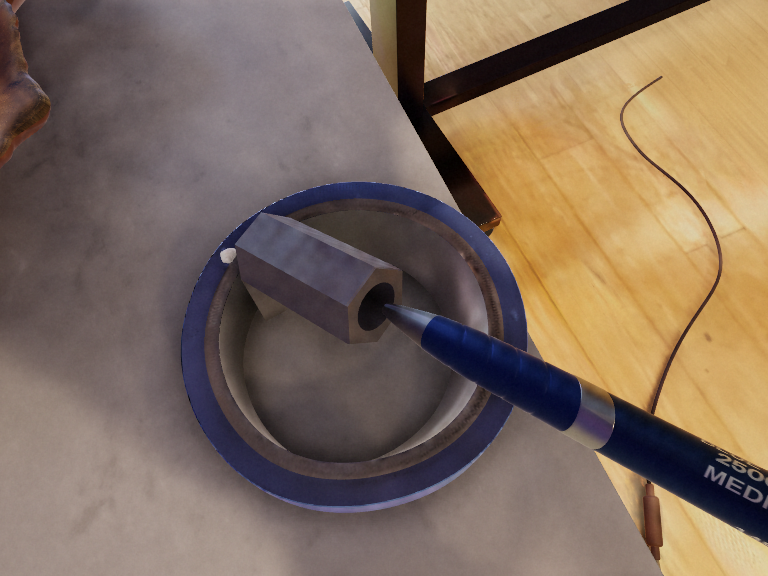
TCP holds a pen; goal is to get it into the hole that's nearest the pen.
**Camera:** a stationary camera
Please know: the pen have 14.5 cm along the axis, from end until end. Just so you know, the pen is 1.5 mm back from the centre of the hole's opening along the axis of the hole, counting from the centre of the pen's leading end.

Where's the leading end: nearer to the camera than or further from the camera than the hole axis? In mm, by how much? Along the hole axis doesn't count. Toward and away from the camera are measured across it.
Further, 1.6 mm
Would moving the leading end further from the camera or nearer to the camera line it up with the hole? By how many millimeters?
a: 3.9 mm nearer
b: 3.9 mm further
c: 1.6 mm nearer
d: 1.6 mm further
c
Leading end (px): x=385, y=308
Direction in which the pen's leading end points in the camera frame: [-0.75, -0.37, 0.54]
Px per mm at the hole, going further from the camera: 2.3
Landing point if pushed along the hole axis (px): x=381, y=306
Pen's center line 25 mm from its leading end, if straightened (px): x=473, y=354
